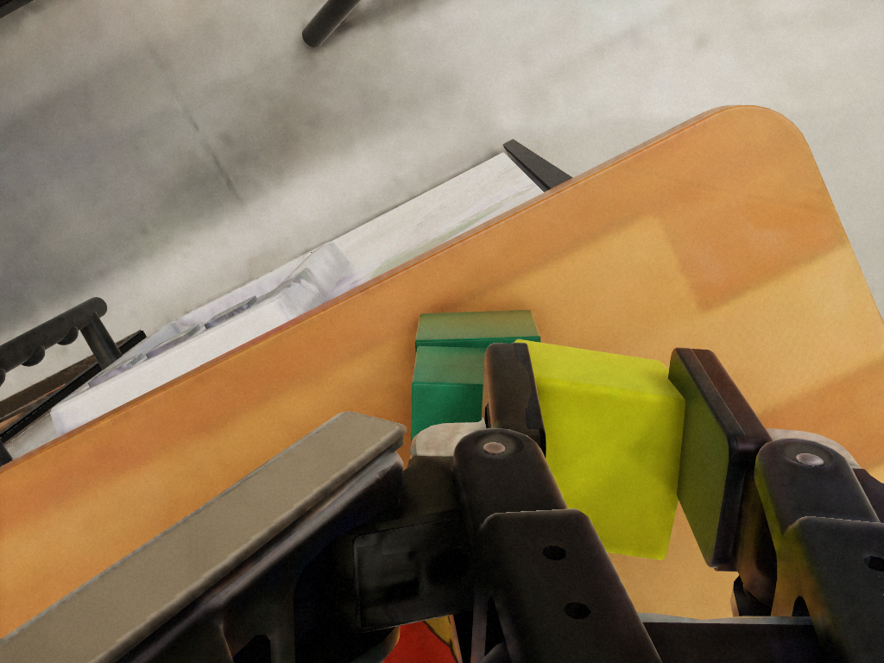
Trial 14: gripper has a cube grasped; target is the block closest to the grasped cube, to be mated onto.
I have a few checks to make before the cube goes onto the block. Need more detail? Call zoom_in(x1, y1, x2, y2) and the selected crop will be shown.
zoom_in(360, 150, 860, 650)
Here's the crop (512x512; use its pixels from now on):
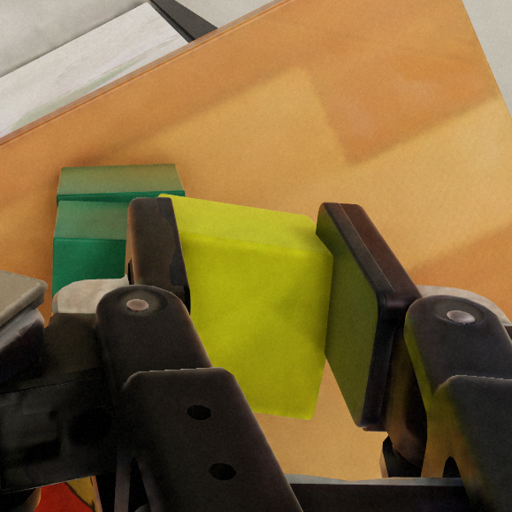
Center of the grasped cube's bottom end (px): [220, 276]
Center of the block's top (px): [124, 310]
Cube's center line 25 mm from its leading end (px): [241, 325]
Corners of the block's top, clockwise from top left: [52, 237], [201, 242], [193, 380], [49, 375]
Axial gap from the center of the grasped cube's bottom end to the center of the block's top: 8 mm
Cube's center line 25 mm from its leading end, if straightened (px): [239, 326]

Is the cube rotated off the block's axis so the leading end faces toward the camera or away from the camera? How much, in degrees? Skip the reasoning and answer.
0 deg

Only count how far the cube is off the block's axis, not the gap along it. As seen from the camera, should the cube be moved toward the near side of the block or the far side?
far

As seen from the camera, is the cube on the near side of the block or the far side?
near

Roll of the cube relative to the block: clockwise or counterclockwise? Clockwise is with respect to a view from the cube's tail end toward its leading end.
Clockwise

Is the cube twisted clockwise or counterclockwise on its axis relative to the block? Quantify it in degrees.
Clockwise, 7 deg
